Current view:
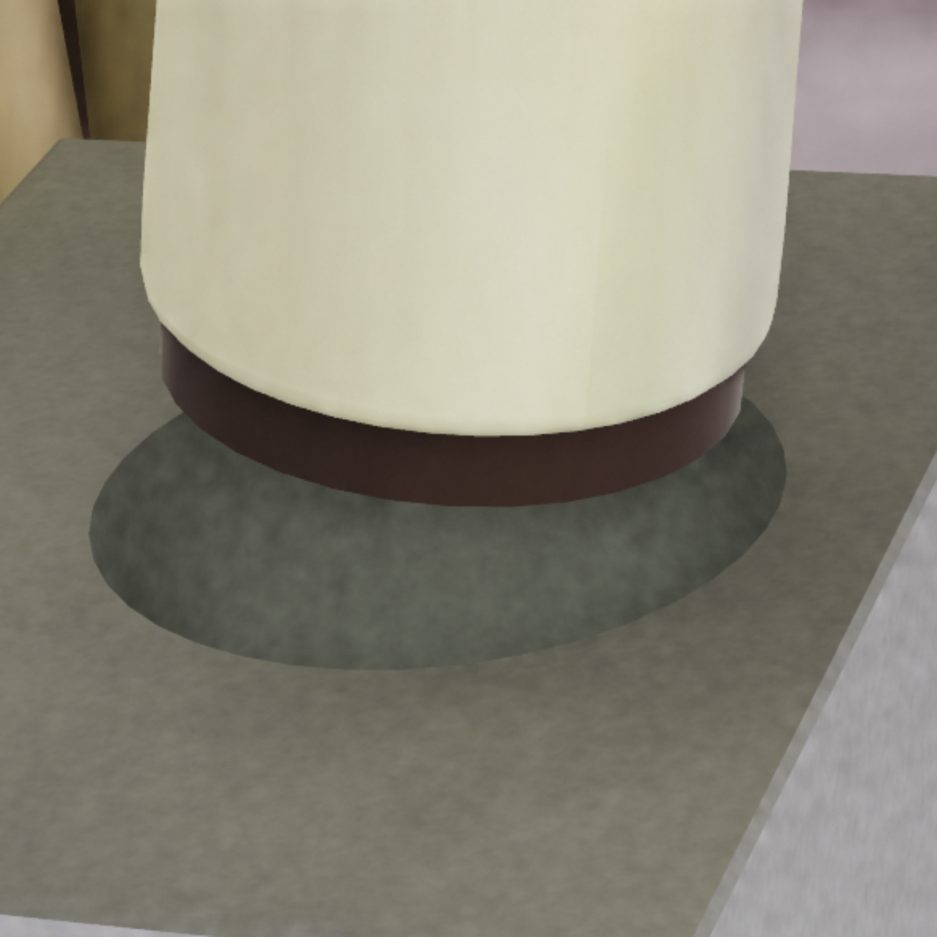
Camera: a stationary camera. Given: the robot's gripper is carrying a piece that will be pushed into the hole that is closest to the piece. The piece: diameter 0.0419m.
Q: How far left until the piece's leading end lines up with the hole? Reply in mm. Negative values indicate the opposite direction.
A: 2.0
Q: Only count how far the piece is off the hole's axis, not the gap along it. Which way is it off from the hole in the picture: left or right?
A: Right
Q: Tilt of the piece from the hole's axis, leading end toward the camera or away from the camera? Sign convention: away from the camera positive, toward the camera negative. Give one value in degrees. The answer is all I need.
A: 0
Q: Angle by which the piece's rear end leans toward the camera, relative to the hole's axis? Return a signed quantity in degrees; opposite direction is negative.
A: 0
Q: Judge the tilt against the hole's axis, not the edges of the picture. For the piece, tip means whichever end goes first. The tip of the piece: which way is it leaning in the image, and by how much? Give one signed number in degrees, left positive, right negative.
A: 9°
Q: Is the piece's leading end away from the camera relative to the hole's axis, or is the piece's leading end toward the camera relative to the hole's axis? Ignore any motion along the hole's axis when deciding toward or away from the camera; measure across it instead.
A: toward
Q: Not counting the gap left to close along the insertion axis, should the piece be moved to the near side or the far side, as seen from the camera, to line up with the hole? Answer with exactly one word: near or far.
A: far
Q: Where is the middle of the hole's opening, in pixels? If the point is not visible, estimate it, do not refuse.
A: (435, 491)
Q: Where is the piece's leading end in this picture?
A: (451, 369)
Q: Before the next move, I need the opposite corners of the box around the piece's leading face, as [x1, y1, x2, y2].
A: [160, 245, 740, 506]
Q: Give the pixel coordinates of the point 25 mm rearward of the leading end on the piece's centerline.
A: (476, 18)
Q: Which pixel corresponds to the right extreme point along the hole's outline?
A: (784, 452)
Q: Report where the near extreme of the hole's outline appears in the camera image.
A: (454, 665)
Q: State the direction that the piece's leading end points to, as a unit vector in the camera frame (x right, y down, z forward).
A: [-0.05, 0.85, 0.52]
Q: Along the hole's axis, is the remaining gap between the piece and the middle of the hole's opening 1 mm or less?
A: no
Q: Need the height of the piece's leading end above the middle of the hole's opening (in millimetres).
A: 9.6 mm
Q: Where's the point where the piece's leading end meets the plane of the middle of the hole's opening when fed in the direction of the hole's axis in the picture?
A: (465, 495)
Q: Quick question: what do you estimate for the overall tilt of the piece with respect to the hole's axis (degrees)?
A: 9°
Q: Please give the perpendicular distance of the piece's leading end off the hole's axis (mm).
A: 2.2 mm
